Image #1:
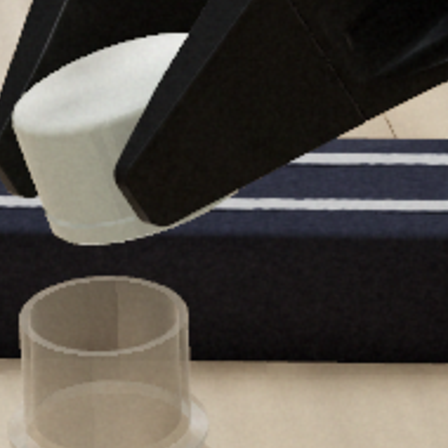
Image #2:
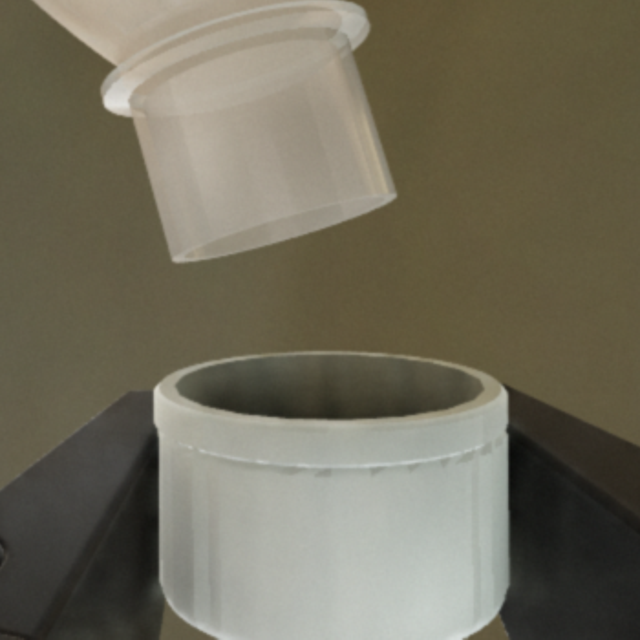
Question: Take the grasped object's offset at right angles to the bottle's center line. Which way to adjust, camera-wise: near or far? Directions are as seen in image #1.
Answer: Near.
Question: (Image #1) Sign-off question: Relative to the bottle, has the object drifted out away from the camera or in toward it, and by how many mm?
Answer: Out away from the camera, 7 mm
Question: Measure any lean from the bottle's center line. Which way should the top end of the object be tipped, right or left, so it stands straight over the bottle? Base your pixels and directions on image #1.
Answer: It should be tipped right.
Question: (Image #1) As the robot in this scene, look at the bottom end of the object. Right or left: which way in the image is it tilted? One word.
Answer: right
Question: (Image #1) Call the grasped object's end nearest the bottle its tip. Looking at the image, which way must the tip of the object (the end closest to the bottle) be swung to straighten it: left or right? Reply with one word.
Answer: left
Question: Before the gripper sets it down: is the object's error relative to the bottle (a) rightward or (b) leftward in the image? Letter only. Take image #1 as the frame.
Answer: a
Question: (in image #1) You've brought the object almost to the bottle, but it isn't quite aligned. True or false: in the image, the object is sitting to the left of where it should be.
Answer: False
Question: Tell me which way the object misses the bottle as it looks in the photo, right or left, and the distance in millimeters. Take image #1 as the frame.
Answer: Right, 8 millimeters
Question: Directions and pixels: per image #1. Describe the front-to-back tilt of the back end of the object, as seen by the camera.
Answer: Leaning away from the camera
